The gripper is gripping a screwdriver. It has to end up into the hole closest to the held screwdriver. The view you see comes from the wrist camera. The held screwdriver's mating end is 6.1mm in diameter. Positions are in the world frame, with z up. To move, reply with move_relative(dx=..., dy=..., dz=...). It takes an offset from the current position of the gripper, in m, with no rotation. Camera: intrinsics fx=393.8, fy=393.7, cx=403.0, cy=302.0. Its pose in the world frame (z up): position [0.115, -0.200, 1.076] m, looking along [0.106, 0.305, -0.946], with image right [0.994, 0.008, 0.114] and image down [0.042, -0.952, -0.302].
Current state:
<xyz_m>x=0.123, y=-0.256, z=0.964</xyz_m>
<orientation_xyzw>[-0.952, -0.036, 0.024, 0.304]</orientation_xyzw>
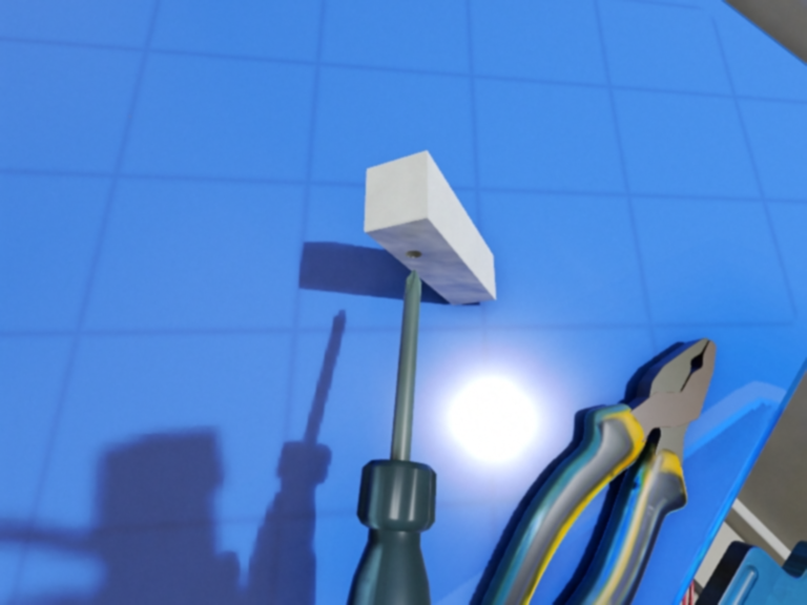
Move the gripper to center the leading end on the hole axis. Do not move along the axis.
move_relative(dx=0.001, dy=0.000, dz=-0.006)
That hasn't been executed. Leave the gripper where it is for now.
move_relative(dx=0.000, dy=0.000, dz=0.000)
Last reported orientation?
[-0.952, -0.036, 0.024, 0.304]
